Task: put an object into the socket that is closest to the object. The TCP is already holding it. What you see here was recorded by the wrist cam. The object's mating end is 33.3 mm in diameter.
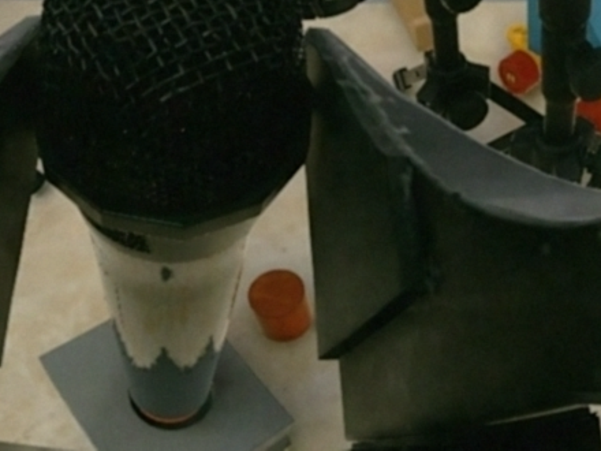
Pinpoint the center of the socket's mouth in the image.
[171, 391]
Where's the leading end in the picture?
[169, 388]
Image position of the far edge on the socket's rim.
[169, 353]
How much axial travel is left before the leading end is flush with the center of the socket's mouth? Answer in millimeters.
10.0 mm
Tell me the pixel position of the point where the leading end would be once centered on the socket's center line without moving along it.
[171, 384]
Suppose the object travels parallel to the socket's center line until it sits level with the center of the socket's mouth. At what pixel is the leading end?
[169, 394]
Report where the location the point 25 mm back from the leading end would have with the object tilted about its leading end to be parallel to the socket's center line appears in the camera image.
[168, 371]
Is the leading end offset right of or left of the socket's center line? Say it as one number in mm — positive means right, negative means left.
-0.8
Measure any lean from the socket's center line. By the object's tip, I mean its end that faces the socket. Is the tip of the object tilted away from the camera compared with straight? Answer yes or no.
yes
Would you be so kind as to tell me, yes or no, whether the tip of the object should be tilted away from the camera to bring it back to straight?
No
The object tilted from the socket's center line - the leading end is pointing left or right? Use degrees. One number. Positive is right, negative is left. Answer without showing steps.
-1
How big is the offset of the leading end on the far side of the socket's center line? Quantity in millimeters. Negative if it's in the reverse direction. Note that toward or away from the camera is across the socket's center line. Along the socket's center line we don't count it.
-1.6
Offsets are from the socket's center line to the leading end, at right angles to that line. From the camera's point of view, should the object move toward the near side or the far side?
Toward the far side.
